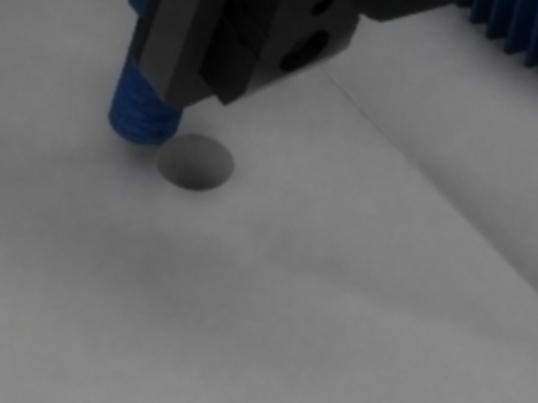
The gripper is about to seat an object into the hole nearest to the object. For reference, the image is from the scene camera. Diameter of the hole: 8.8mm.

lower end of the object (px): [143, 120]
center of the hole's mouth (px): [194, 161]
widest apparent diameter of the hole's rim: 77 px
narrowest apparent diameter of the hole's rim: 55 px
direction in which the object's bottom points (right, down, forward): [-0.23, 0.58, 0.78]
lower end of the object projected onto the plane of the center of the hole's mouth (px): [139, 143]
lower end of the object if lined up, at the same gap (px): [198, 138]

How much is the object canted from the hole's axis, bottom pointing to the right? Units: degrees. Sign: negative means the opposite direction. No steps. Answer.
-7

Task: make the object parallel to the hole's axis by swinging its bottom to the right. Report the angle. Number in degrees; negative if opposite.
7

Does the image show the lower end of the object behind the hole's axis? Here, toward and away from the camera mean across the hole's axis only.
yes

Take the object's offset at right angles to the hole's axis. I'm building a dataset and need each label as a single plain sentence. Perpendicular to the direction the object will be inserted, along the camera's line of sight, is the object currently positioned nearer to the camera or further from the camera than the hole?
It is positioned further from the camera.

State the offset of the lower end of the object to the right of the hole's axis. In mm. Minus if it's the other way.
-7
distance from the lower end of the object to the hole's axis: 7 mm
